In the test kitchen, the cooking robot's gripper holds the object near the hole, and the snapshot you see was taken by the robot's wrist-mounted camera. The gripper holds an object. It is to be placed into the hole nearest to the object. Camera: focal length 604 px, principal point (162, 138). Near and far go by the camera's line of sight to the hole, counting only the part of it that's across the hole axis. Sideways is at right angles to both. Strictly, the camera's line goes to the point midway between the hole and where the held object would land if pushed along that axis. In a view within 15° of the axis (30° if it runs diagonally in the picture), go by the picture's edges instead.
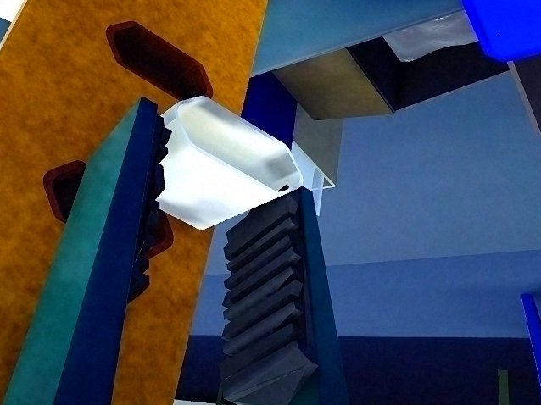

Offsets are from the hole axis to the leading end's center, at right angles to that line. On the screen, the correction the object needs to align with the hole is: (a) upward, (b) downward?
(a) upward
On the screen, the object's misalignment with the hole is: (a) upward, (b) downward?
(b) downward
